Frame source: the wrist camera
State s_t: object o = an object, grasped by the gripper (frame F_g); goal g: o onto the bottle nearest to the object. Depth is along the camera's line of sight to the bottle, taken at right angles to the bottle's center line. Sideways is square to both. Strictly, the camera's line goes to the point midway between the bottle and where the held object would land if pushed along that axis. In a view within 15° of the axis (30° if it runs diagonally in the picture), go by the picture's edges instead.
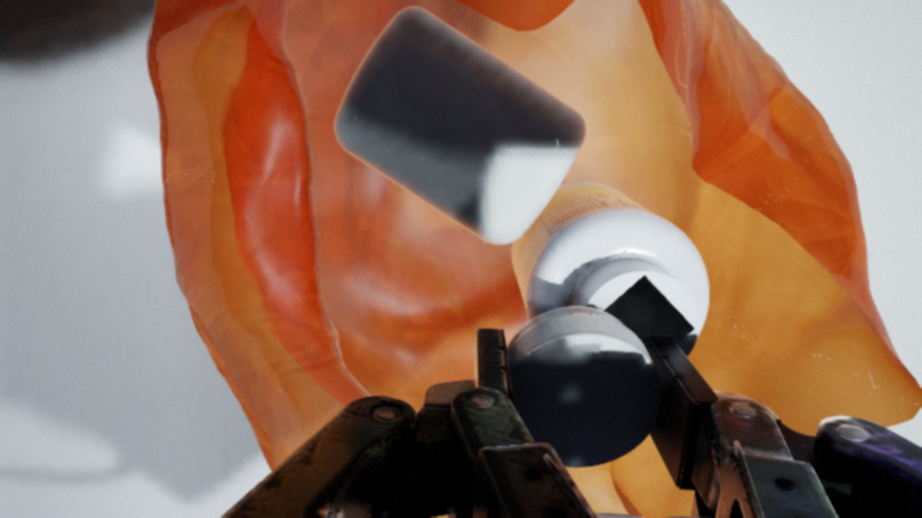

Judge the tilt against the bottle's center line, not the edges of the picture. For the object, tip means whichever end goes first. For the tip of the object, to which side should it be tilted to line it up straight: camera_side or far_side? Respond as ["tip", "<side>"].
["tip", "far_side"]
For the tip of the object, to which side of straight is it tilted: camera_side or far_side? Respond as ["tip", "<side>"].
["tip", "camera_side"]
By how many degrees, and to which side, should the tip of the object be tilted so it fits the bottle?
4.9° to the left
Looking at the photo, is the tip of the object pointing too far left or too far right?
It's pointing too far right.
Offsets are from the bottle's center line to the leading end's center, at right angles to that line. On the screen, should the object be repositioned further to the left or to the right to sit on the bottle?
It should be repositioned further to the right.
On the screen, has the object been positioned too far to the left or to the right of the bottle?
It has been positioned too far to the left.
